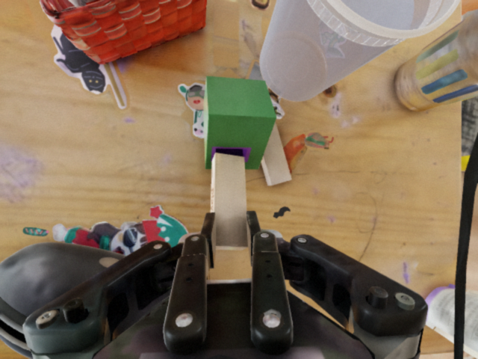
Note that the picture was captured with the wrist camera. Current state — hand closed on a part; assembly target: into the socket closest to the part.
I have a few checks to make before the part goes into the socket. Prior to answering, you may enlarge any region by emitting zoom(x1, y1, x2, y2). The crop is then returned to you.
zoom(170, 130, 320, 280)
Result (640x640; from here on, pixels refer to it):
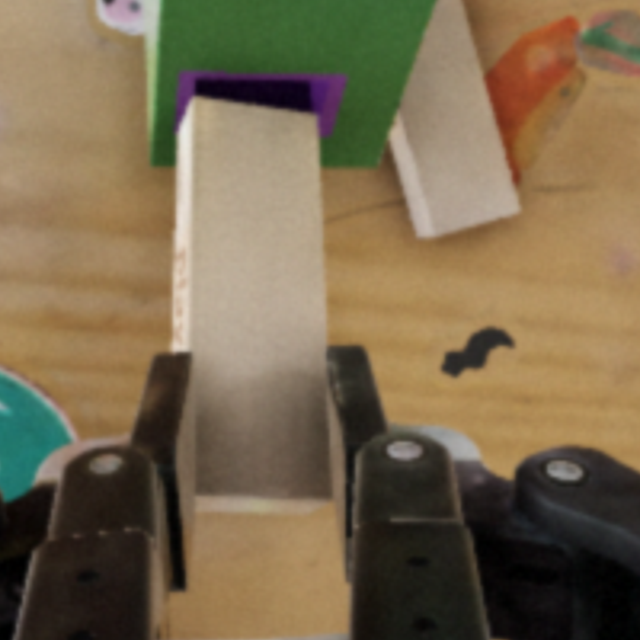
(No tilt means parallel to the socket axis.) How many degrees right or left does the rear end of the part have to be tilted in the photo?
5° right.
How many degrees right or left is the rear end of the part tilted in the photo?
5° left.
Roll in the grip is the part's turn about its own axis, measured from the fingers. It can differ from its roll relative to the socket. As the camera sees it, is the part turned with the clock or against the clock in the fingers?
with
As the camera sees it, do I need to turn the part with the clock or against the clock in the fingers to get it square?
against
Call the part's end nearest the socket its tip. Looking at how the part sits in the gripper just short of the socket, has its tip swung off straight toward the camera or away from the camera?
Its tip has swung 9° toward the camera.
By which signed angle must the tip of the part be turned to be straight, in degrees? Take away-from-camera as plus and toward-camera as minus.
+9°
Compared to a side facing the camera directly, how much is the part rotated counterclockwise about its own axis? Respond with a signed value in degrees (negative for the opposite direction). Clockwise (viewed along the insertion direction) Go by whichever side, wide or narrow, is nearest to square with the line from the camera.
-15
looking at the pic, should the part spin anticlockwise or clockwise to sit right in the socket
anticlockwise
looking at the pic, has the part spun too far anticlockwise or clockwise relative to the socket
clockwise
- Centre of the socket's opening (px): (259, 105)
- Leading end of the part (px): (247, 122)
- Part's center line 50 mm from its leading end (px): (249, 364)
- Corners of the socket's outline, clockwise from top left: (195, 78), (330, 81), (317, 130), (190, 129)
